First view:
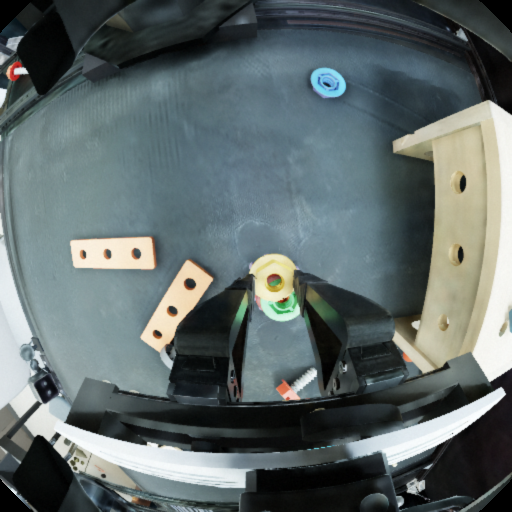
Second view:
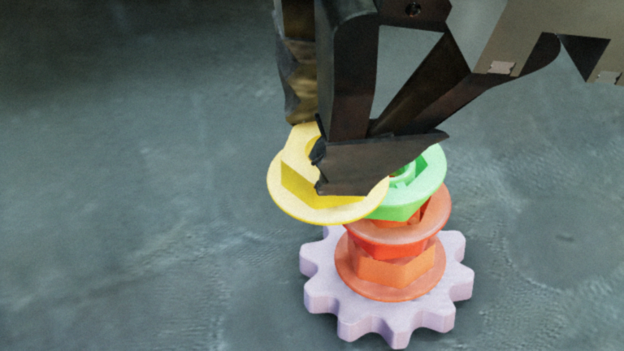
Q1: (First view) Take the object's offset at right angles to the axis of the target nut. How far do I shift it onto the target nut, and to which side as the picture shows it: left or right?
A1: 2.4 mm to the right
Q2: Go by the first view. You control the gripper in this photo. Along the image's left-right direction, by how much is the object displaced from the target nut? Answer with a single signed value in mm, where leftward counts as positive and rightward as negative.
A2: +2.4 mm
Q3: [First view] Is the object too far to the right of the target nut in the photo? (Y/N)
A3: N
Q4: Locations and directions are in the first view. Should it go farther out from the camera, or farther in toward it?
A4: Farther out from the camera, 21.1 mm.
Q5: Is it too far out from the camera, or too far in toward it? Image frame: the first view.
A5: Too far in toward the camera, 21.1 mm.
